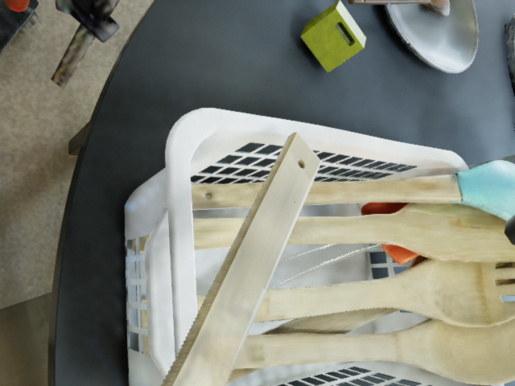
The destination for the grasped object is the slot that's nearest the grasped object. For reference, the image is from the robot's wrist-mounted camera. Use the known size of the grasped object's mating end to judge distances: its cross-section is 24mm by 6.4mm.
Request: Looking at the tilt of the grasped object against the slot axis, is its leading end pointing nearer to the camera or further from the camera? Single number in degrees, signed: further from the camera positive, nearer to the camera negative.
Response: -1.1
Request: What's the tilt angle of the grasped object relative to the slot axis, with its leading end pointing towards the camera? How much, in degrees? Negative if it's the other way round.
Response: 1.1
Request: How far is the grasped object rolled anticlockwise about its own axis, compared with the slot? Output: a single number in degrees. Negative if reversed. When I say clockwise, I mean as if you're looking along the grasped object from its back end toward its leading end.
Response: 1.3
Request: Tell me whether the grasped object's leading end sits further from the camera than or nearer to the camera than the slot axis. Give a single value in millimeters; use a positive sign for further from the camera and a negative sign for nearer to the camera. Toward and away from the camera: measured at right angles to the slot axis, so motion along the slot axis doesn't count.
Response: -2.7
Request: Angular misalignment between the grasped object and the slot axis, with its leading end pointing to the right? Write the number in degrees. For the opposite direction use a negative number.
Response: 4.6
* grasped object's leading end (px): [306, 148]
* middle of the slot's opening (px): [345, 34]
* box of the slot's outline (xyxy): [334, 20, 355, 46]
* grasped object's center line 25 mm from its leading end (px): [293, 171]
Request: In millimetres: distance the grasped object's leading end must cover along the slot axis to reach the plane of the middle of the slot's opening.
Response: Hard to tell at this size: about 209 to 257 mm. A closer look would settle it.
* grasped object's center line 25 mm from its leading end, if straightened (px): [297, 172]
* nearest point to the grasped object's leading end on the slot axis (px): [304, 152]
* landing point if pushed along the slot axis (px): [346, 31]
